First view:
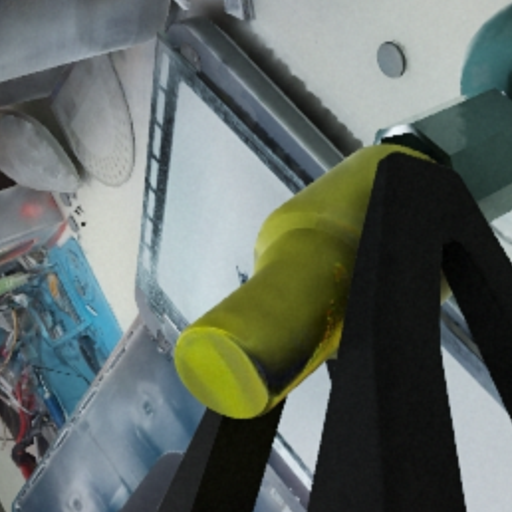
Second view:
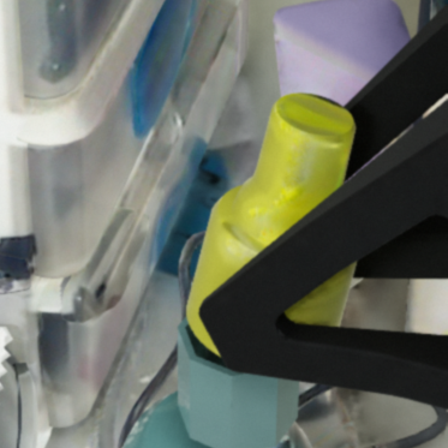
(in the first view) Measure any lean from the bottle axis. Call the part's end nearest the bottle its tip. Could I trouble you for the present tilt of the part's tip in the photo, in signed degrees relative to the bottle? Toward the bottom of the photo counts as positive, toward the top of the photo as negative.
-8°
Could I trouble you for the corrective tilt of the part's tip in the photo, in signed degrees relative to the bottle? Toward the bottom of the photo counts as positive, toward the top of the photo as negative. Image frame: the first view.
+8°
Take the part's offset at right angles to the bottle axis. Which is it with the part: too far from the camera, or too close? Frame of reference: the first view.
Too far from the camera, 1.3 mm.
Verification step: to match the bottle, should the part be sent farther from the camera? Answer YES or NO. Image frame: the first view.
NO
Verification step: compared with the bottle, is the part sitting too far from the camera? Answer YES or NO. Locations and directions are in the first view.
YES
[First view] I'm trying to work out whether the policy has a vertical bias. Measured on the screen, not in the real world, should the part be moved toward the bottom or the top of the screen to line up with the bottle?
Top
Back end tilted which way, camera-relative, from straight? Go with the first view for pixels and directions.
Toward the camera.
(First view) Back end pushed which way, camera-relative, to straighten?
Away from the camera.
